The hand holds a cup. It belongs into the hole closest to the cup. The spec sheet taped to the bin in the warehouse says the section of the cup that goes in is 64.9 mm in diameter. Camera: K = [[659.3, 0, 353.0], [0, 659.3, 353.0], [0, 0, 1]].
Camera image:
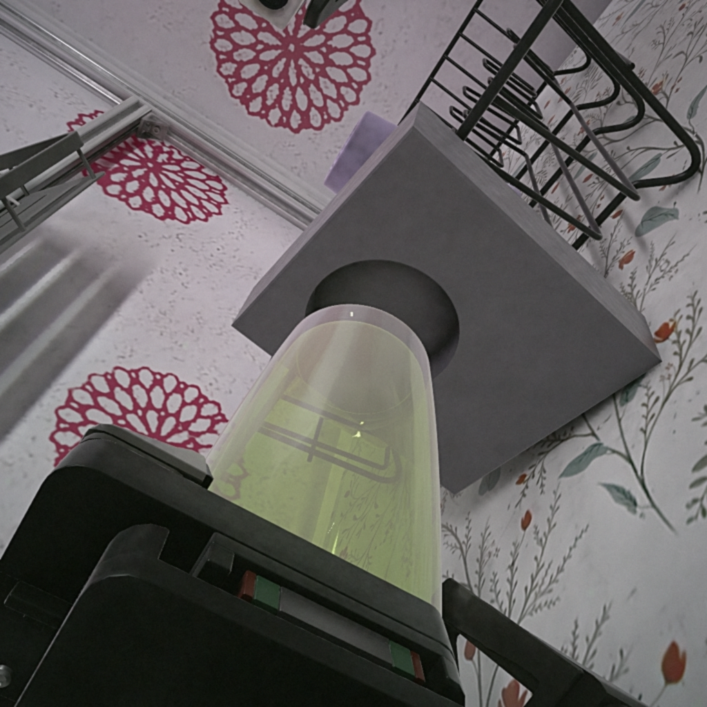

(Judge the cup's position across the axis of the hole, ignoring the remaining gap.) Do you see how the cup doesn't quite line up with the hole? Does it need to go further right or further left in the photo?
It needs to go further right.
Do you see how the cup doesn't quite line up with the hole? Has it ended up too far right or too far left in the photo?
It's ended up too far left.
